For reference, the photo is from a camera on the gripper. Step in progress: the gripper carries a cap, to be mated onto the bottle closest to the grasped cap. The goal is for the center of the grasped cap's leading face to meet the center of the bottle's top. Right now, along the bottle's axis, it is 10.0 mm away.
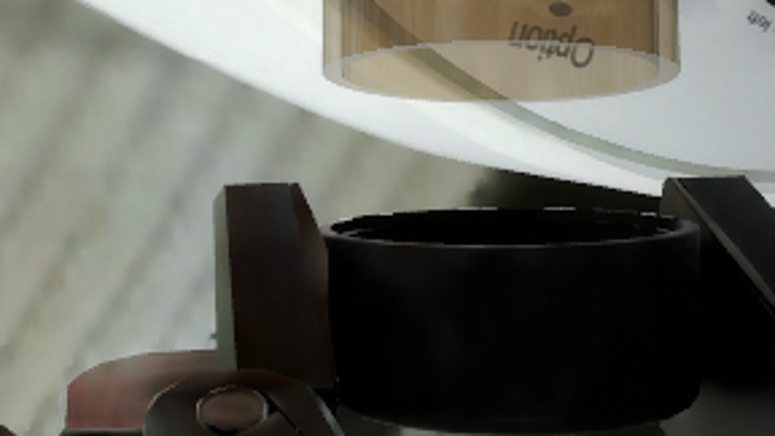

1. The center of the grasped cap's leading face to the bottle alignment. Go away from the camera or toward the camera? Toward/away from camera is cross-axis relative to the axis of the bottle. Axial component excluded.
Toward
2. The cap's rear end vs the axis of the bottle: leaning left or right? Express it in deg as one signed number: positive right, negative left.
1.7
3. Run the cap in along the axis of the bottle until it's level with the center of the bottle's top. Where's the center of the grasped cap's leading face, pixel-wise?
(505, 100)
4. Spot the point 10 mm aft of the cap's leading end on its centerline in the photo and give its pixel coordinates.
(506, 351)
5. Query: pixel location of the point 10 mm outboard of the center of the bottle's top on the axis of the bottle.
(497, 209)
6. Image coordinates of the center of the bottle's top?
(499, 75)
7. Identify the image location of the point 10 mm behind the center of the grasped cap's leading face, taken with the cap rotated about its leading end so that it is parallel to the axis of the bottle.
(502, 352)
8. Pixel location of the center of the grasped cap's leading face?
(504, 225)
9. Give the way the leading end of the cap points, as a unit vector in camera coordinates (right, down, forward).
[-0.03, -1.00, -0.06]
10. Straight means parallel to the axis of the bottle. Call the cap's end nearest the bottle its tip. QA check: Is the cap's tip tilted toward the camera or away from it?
The tip is tilted 12.1° toward the camera.
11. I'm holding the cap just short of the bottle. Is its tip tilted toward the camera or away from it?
Toward the camera.
